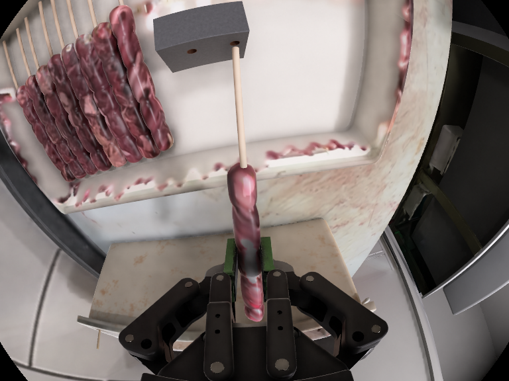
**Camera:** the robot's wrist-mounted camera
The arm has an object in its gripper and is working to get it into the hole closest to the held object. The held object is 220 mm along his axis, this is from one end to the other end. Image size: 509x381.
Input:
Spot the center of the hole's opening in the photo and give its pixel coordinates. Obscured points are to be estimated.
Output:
(234, 43)
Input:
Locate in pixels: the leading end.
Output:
(235, 47)
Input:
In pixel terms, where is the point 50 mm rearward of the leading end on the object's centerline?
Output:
(240, 129)
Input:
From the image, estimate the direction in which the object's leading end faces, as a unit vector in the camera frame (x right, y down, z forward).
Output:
[-0.06, -0.94, -0.33]
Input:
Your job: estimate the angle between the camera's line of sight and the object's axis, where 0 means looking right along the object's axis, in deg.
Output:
69°
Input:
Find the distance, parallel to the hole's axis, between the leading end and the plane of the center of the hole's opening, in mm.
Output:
3.1 mm
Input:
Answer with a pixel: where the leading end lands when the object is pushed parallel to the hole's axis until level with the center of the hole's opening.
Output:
(234, 43)
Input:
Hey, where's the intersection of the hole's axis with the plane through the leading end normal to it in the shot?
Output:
(235, 47)
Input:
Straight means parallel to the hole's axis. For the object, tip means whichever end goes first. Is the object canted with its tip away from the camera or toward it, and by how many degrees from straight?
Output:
Tip toward the camera, 5°
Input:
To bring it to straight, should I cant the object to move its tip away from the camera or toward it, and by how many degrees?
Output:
Tip away from the camera, 5°
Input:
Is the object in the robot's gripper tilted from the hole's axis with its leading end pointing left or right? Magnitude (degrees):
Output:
Right, 7°
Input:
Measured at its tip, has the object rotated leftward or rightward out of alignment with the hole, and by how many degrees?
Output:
Rightward, 7°
